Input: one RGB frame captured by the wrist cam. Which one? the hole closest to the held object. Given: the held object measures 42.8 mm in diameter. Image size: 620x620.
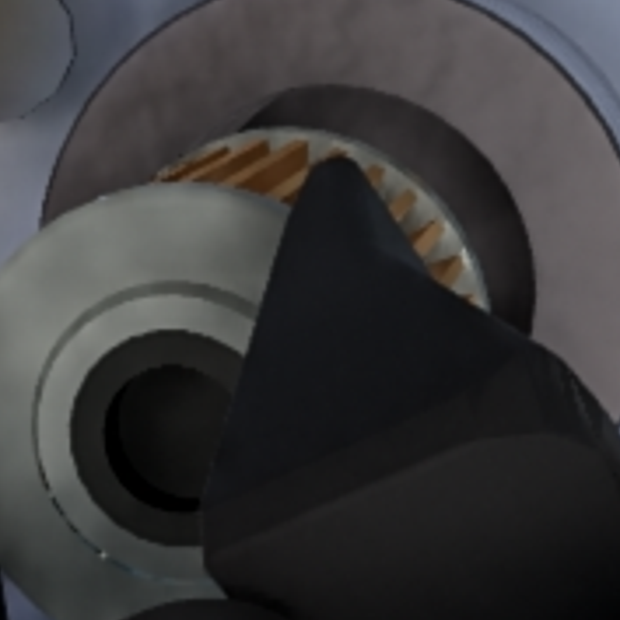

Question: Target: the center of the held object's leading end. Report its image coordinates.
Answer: (289,325)

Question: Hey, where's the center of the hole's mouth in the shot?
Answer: (331,286)

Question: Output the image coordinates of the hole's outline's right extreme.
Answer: (536,295)

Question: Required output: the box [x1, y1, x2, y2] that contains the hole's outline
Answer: [138, 85, 534, 482]

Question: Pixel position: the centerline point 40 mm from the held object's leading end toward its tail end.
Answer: (202,413)

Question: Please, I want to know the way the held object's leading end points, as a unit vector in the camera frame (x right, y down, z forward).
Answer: [0.26, -0.14, 0.95]

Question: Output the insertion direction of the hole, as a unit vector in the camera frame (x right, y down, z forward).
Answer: [0.28, -0.12, 0.95]

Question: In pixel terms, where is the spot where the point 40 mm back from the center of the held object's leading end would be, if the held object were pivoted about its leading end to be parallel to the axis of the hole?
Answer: (196,402)

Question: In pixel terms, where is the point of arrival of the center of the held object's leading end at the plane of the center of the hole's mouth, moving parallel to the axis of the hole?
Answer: (300,316)

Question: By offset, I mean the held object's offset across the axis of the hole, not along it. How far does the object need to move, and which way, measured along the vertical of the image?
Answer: 3.5 mm toward the top

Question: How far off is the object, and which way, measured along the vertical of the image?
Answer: 3.5 mm toward the bottom

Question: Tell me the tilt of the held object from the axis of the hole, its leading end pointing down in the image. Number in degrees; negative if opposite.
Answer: -1

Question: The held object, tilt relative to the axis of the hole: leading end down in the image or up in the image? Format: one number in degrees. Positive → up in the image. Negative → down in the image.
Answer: 1

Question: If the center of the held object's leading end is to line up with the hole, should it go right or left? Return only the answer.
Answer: right

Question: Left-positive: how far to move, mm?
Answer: -3.4 mm
